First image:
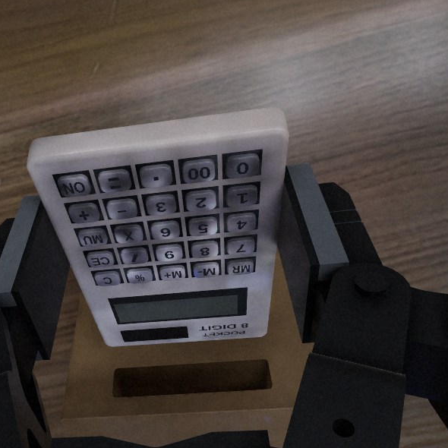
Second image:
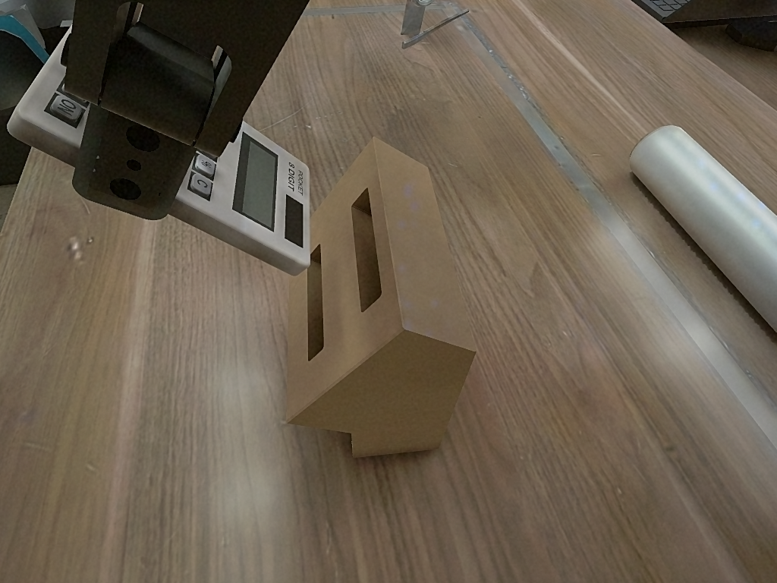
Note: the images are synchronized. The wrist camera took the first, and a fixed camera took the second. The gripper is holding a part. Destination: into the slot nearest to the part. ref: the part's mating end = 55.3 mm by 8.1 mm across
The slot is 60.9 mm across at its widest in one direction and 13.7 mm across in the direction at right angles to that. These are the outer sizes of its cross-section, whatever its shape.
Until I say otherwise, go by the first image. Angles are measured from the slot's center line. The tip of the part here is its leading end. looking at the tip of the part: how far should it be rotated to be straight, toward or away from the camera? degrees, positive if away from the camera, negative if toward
-10.7°
